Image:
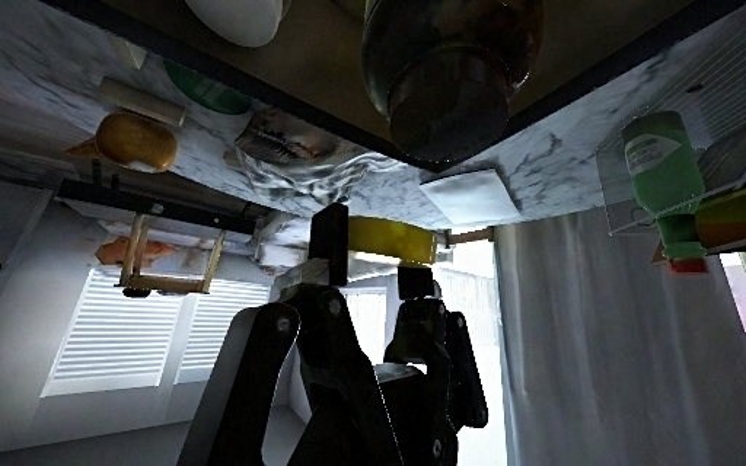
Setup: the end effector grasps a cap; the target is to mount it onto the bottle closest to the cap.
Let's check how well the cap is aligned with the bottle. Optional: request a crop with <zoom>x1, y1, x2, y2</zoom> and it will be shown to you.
<zoom>260, 20, 560, 320</zoom>
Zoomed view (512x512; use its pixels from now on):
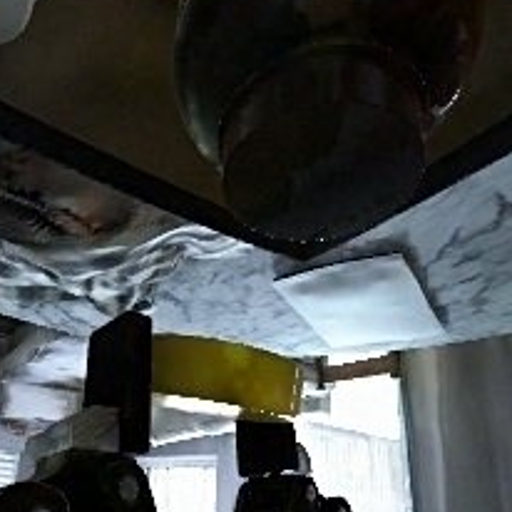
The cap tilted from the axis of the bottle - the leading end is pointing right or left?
right
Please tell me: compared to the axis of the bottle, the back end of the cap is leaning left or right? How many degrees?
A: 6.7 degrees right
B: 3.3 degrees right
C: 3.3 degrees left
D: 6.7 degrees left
D
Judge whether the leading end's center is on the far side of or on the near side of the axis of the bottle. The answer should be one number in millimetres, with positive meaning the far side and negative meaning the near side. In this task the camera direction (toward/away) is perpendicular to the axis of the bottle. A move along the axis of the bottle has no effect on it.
28.6
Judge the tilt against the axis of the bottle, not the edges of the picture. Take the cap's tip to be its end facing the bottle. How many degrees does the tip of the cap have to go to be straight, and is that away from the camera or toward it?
5.1°, away from the camera
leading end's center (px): (210, 360)
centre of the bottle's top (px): (317, 188)
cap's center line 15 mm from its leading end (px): (202, 408)
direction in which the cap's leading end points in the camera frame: [0.17, -0.97, 0.19]
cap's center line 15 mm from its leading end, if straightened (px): (207, 408)
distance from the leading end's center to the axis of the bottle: 40.6 mm
